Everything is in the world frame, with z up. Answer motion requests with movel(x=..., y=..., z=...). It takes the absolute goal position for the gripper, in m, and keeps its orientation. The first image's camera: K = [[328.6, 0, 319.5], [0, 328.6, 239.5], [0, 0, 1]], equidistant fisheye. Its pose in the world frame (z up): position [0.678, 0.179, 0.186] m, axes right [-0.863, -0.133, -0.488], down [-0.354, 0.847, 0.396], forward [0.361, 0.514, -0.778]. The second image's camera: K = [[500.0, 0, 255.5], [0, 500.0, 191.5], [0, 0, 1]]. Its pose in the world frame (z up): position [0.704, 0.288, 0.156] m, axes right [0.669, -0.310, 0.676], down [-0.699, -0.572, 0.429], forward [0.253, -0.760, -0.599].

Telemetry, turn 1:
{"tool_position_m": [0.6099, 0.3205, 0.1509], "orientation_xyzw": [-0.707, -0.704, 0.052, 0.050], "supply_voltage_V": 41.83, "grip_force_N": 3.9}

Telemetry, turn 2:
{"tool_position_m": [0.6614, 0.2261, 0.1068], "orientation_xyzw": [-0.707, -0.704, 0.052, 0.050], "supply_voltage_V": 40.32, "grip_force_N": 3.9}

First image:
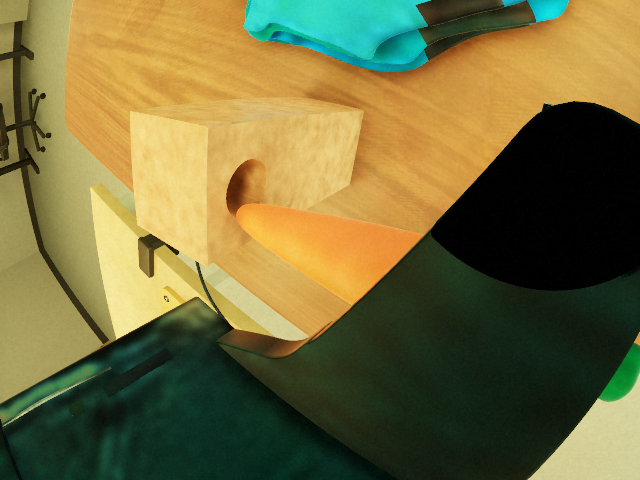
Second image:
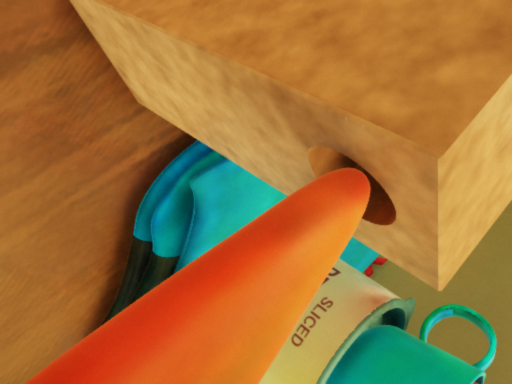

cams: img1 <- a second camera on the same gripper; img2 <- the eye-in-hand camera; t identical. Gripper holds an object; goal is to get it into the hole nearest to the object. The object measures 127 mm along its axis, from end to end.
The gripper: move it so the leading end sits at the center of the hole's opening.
movel(x=0.6614, y=0.2198, z=0.1028)
